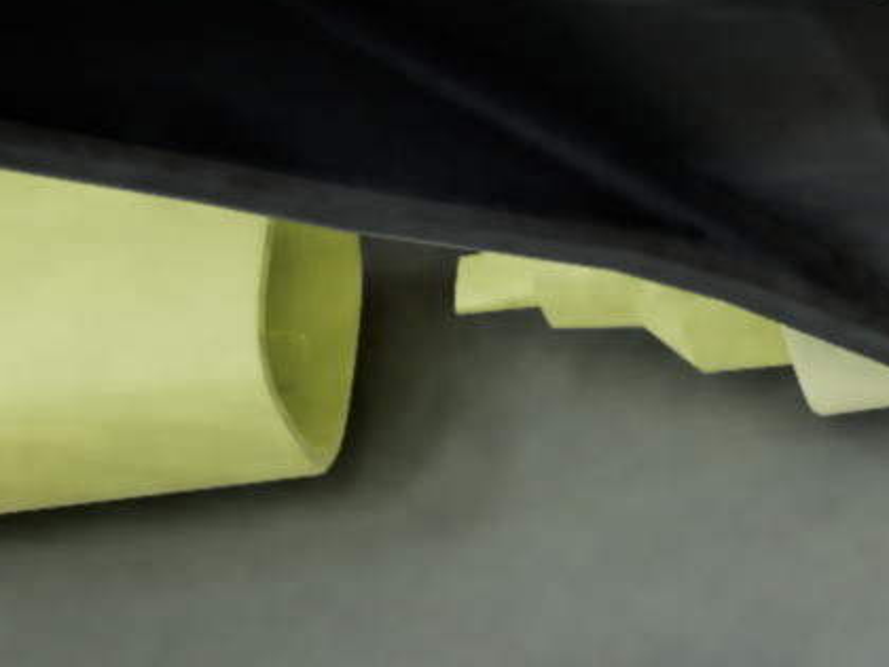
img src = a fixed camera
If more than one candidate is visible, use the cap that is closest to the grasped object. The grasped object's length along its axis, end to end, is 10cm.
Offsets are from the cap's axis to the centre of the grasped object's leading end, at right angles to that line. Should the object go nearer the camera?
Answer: Yes
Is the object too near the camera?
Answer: No
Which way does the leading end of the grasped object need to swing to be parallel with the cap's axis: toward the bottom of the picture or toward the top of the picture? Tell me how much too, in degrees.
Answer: 0.3° up
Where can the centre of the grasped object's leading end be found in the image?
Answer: [459, 285]
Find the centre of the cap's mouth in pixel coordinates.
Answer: [312, 295]
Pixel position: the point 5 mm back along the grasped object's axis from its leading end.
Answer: [532, 275]
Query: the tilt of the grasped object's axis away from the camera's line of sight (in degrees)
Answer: 72.4
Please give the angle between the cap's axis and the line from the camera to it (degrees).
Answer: 70.3
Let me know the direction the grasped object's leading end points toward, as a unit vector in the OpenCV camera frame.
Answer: [-0.99, 0.13, 0.10]
